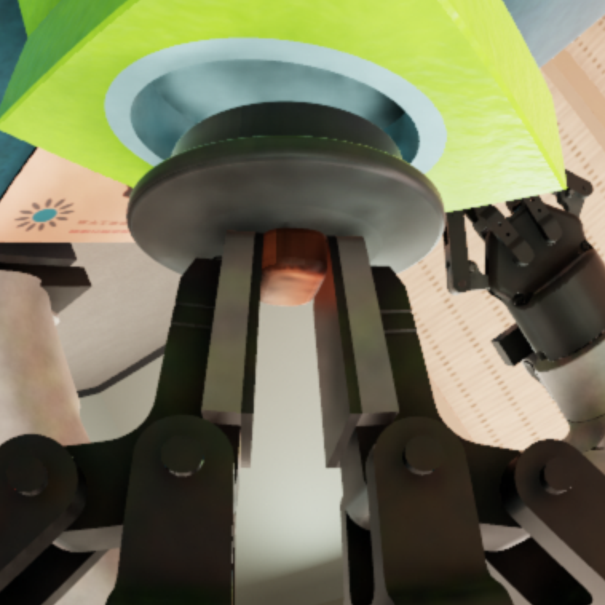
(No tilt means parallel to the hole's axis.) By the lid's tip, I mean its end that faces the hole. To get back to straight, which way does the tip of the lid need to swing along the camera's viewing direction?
Toward the camera
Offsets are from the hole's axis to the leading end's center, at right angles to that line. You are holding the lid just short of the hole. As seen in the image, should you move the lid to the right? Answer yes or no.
No
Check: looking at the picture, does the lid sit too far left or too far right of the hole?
Too far right
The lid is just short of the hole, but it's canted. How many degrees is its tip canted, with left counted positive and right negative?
+4°
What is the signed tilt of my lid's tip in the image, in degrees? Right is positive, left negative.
-4°
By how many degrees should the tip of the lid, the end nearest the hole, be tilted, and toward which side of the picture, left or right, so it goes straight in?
4° to the right
